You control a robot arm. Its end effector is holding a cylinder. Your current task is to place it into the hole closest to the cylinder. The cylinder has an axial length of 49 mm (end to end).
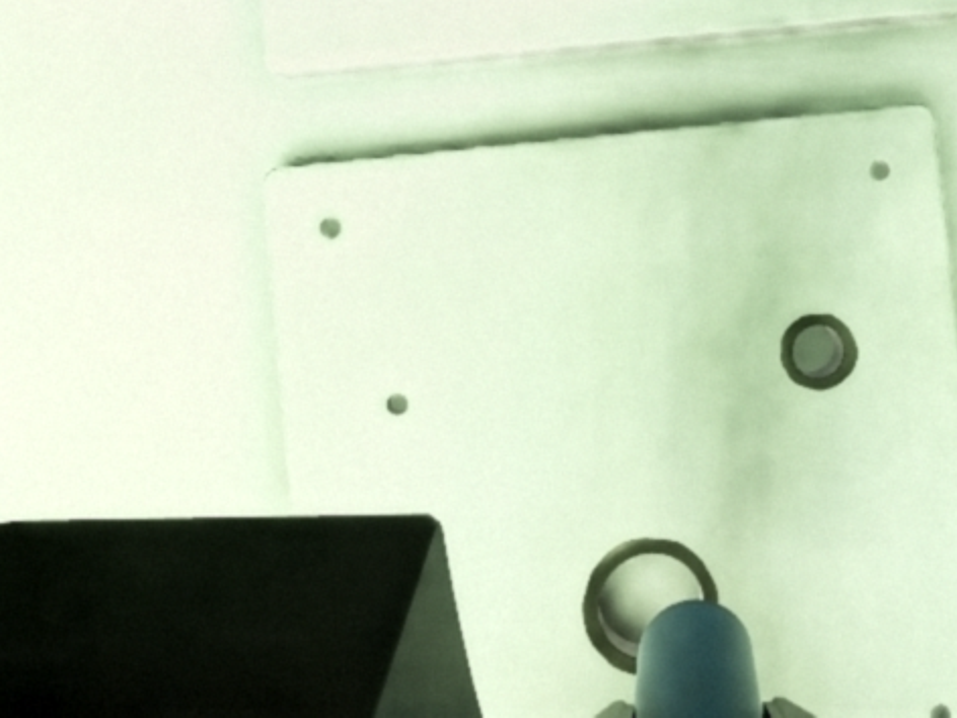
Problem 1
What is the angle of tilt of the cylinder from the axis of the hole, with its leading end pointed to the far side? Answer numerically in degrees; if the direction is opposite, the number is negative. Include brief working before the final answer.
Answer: If it were straight, the cylinder would be seen about 19° from end-on
It's seen about 20° from end-on
Its back end leans 20 - 19 = 1° to the far side, so its leading end points to the near side
So: -1

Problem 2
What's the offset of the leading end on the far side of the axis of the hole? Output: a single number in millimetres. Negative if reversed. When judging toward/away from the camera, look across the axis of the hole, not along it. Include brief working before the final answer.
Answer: Leading end at (695, 656), hole at (651, 607)
Gap along the axis ≈ 29.0 mm
Pushed straight in, it lands at (680, 594)
Its miss has a component of 5.8 px to the near side
Scale that way ≈ 6.26 px/mm
Offset = 5.8 / 6.26 = 0.9 mm
So: -0.9
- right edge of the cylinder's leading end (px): (751, 644)
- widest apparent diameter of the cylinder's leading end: 117 px
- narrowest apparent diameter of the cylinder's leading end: 114 px
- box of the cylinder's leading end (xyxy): [638, 598, 752, 714]
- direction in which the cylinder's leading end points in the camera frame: [-0.03, 0.04, 1.00]
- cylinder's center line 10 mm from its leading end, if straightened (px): (701, 682)
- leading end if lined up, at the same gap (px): (661, 671)
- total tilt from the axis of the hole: 4°
